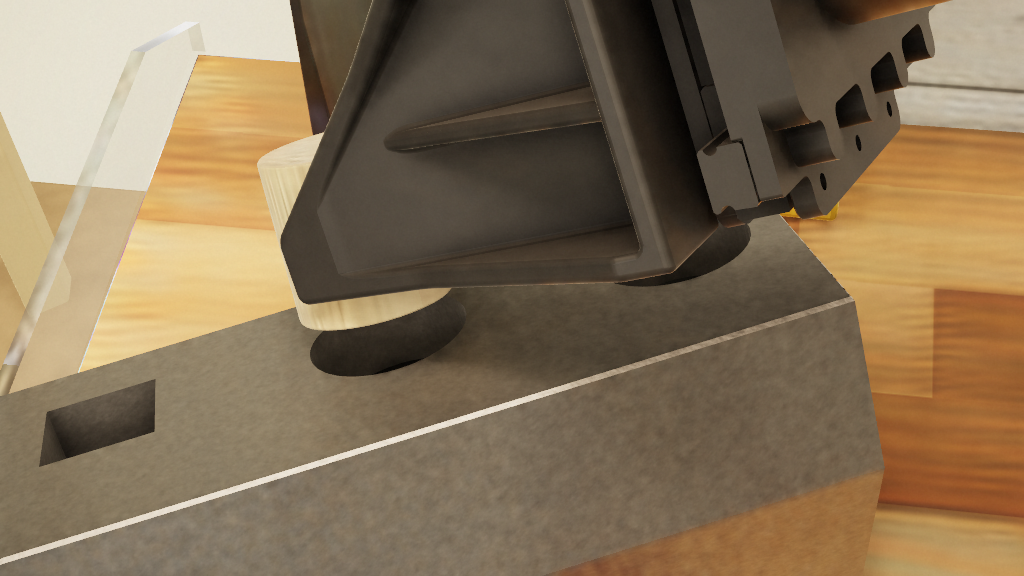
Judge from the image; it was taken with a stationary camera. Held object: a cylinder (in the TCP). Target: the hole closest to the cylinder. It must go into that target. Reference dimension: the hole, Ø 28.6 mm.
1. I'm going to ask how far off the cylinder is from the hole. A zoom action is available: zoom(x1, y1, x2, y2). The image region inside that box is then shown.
zoom(300, 170, 580, 450)
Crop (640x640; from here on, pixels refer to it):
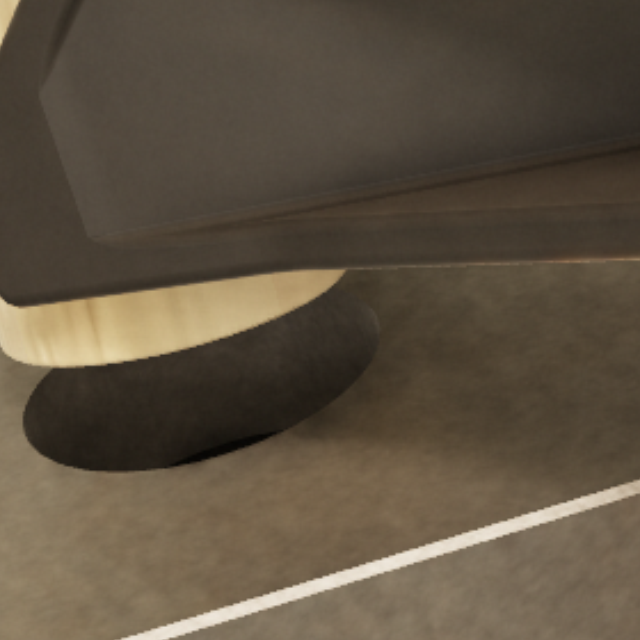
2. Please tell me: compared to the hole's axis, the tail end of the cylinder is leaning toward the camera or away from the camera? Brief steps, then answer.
If it were straight, the cylinder would be seen about 65° from end-on
It's seen about 75° from end-on
Its tail end leans 75 - 65 = 10° away from the camera, so its leading end points toward the camera
So: Away
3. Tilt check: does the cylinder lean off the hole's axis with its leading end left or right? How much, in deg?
Left, 3°
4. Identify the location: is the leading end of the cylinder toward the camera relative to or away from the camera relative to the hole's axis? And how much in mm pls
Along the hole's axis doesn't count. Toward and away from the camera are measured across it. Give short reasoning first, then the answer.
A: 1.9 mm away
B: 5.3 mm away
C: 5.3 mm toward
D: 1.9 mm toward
Leading end at [176, 303], hole at [201, 373]
Gap along the axis ≈ 5.4 mm
Pushed straight in, it lands at [195, 364]
Its miss has a component of 10.8 px away from the camera
Scale that way ≈ 5.6 px/mm
Offset = 10.8 / 5.6 = 1.9 mm
So: A
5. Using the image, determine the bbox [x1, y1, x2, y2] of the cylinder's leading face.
[1, 241, 350, 369]
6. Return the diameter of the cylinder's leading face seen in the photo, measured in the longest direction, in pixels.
362 px
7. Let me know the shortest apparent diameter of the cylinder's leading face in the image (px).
92 px
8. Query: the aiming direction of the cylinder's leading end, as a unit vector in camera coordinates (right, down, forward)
[0.23, 0.94, 0.27]
